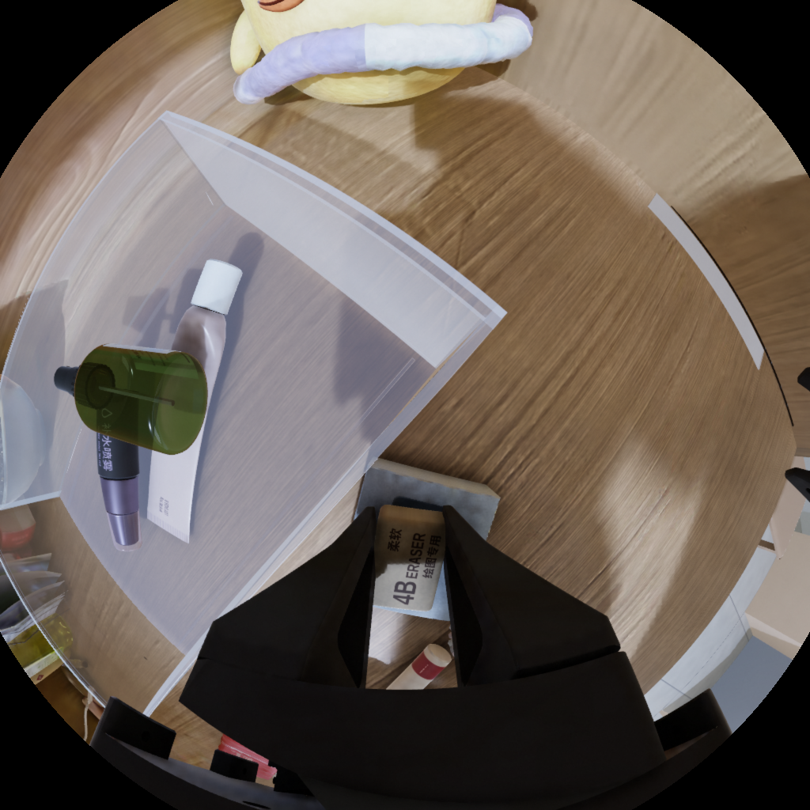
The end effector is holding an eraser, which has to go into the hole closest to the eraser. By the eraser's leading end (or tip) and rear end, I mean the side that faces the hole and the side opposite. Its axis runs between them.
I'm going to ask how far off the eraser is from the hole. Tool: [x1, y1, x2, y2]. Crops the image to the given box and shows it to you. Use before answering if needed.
[350, 450, 510, 610]
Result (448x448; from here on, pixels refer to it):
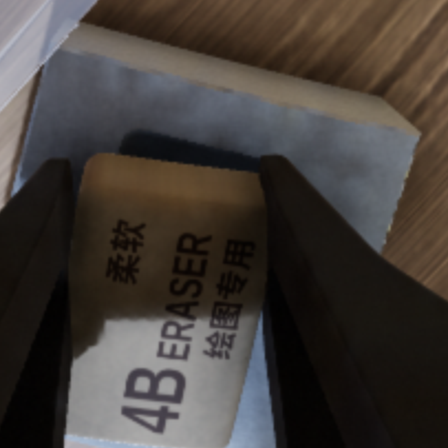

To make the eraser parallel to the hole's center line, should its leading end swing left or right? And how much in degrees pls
left, 1 degree

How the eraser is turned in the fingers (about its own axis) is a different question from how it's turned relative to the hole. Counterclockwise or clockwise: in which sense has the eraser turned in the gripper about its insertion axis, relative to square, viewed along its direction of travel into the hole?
Clockwise

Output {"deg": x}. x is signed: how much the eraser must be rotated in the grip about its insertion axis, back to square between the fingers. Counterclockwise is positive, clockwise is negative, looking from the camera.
{"deg": 10}

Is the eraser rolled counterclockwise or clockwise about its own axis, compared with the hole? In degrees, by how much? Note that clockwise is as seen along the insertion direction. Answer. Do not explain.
counterclockwise, 6 degrees

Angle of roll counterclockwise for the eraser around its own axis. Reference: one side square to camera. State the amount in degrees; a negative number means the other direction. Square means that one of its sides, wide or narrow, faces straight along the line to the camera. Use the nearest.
-8

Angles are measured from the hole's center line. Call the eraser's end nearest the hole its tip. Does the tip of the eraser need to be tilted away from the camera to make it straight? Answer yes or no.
yes

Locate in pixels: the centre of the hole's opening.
(179, 276)

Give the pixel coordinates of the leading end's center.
(159, 285)

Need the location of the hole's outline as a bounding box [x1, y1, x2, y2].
[58, 125, 307, 406]

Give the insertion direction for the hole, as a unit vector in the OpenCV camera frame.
[0.00, 0.02, 1.00]

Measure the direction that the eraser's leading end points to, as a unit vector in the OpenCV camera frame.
[0.01, -0.05, 1.00]

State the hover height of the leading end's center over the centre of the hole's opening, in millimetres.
3 mm

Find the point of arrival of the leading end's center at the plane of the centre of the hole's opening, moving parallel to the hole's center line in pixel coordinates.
(159, 277)
